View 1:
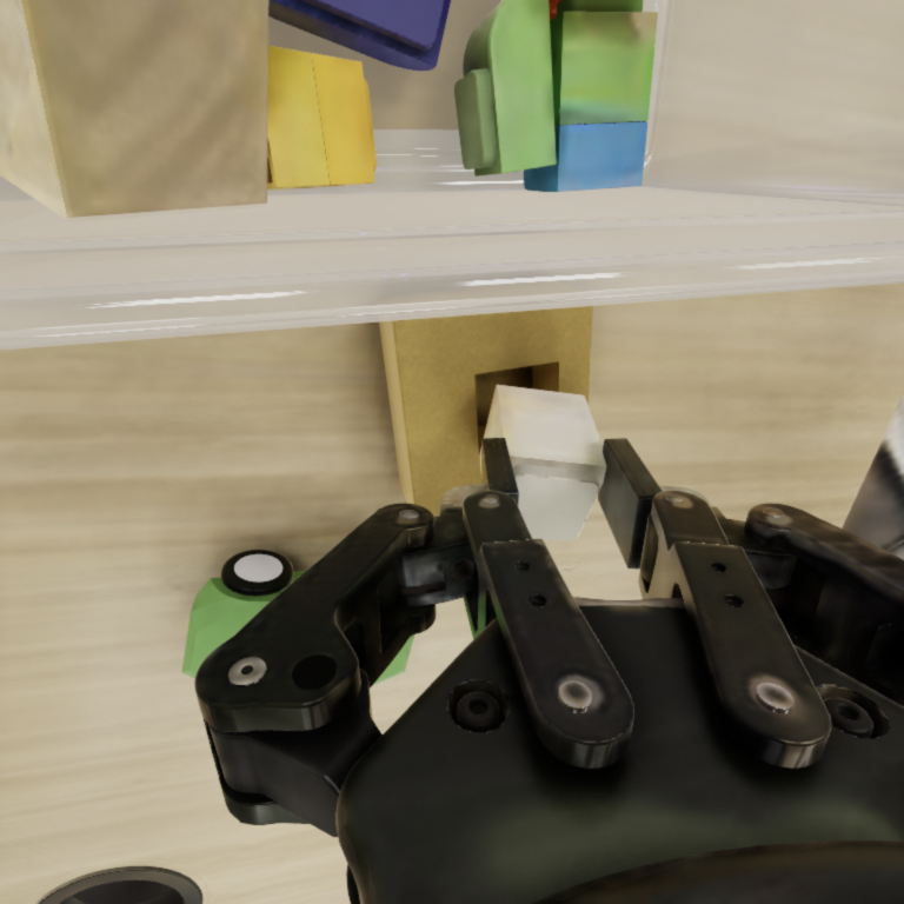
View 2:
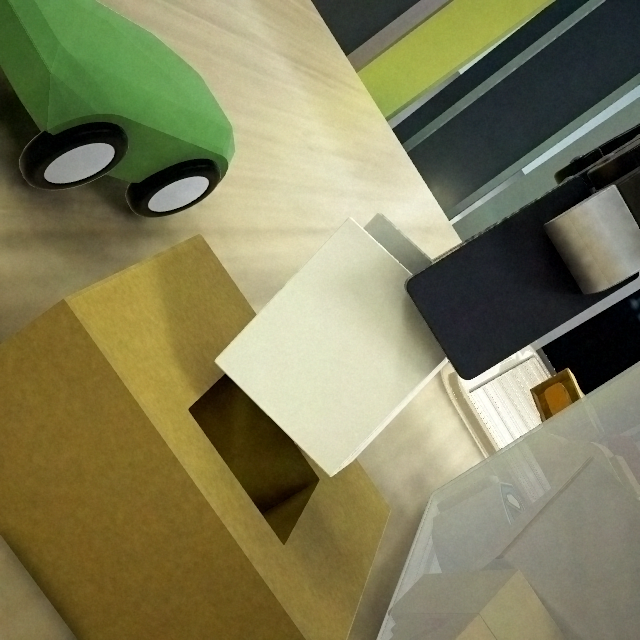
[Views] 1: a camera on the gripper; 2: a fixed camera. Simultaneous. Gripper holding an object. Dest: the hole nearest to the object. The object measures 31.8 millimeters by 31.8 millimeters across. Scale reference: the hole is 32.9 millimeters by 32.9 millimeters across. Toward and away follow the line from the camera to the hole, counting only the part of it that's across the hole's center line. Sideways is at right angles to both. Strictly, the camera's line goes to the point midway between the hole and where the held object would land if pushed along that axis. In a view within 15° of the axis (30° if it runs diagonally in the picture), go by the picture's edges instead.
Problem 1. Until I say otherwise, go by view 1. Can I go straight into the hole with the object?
Not yet. Swing the object's tail end 19.6° toward the top of the picture, pivoting on its leading end. Turn it 10.8° counterclockwise, as seen from its tail end. Move the object 1.3 mm toward the top of the picture and 2.7 mm to the near side. Then slide it straight in.
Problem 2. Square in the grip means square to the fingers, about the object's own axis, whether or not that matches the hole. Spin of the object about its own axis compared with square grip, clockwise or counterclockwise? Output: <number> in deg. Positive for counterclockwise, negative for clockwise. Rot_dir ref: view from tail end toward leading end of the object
-9.7
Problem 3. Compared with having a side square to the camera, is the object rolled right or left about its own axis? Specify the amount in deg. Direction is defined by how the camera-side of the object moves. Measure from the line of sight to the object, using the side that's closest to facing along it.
right, 22.7°
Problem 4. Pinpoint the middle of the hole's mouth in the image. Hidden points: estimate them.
[518, 409]
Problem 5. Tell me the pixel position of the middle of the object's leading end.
[529, 425]
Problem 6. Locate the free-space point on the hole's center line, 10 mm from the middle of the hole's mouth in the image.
[528, 419]
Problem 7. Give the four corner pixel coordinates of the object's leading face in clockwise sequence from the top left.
[496, 383], [584, 394], [559, 462], [479, 454]
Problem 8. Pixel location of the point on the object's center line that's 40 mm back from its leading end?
[545, 503]
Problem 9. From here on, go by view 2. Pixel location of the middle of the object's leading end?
[286, 415]
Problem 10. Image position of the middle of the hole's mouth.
[259, 447]
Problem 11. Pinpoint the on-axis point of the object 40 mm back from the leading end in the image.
[420, 273]
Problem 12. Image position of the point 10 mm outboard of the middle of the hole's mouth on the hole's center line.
[296, 424]
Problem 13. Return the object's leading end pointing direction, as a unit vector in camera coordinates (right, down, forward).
[-0.68, 0.73, 0.07]
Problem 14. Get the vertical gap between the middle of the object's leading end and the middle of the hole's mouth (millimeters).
9.7 mm
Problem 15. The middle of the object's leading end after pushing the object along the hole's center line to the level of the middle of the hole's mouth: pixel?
[250, 437]
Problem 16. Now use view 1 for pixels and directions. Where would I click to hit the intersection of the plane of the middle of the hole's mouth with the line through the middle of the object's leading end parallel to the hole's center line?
[520, 416]
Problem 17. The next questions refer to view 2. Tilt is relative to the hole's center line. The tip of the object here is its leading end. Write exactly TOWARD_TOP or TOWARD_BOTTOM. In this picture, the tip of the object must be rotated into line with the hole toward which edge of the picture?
TOWARD_TOP
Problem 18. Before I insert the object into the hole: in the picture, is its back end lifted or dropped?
Lifted
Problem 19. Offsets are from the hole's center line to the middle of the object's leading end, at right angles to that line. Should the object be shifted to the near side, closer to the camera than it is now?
No
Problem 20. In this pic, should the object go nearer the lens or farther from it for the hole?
Farther
